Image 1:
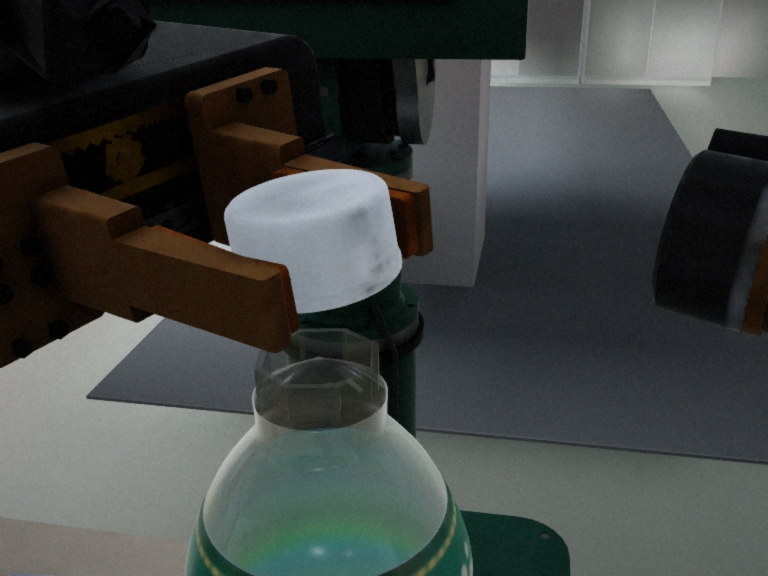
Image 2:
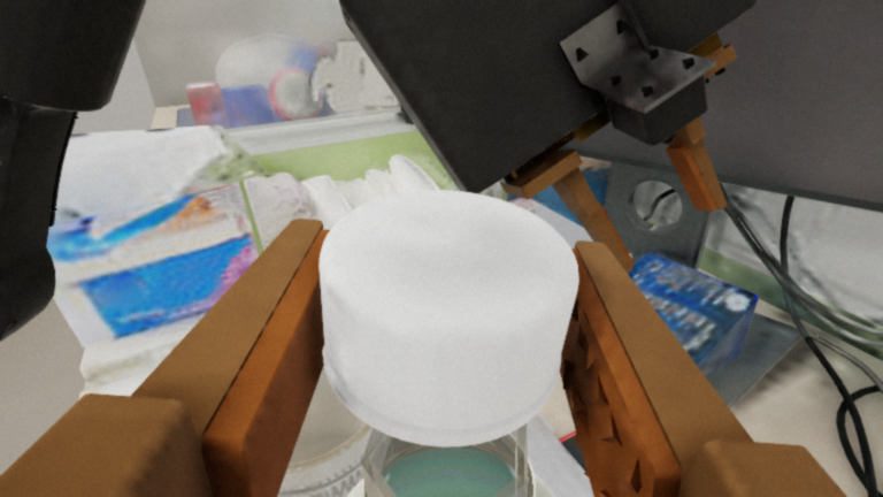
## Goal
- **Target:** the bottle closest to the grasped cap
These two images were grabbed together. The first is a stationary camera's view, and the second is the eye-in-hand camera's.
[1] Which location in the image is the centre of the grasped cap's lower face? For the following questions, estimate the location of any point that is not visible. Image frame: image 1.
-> (320, 275)

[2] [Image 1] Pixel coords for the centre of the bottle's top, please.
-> (318, 355)

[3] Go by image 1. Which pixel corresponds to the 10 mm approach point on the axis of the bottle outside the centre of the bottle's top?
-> (315, 309)

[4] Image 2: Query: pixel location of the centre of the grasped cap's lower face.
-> (441, 344)

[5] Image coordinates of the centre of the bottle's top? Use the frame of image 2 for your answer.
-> (446, 442)

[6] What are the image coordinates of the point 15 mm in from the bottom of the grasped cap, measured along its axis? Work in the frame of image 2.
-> (450, 250)

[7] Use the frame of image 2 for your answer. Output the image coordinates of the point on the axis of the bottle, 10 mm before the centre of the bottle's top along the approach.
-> (445, 393)

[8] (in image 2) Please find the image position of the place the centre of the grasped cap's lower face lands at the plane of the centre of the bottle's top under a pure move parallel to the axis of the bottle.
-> (444, 433)

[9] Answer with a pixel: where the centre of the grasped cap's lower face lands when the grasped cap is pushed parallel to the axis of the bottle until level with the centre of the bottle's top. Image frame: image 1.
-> (325, 357)

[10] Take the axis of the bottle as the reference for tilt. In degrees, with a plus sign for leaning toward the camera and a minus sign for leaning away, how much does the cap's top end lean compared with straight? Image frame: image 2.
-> +5°

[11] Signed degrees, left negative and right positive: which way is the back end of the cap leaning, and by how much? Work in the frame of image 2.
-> +5°

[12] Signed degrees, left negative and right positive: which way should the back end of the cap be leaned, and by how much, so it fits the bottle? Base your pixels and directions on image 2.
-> -5°

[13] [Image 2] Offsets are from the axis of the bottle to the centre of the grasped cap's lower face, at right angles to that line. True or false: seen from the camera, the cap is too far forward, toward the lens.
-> False

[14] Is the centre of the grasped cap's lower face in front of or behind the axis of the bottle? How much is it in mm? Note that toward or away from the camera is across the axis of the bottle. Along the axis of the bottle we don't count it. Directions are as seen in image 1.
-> In front, 0.9 mm

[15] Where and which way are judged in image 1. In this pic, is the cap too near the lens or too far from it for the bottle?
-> Too near
